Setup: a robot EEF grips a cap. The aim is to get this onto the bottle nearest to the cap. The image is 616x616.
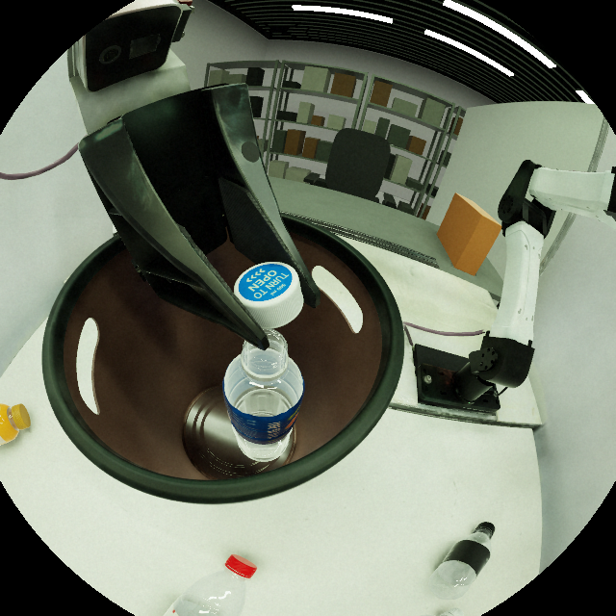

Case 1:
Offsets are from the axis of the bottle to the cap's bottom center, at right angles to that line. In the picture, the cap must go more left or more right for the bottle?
More left
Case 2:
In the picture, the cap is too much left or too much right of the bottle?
Too much right
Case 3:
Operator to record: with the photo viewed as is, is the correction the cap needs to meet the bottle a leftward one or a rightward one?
Leftward
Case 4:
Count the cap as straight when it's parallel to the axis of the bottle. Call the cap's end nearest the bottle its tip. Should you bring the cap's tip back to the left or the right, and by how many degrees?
The left, 16.5°
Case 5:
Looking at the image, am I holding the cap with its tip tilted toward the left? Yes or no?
No
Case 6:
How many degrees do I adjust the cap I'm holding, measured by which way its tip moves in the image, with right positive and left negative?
-16.5°
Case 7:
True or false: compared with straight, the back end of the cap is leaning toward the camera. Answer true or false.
true
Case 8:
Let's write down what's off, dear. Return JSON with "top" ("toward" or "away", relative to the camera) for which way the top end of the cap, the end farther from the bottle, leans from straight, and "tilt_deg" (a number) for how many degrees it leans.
{"top": "toward", "tilt_deg": 3.8}
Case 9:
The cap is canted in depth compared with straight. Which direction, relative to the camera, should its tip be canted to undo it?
Toward the camera
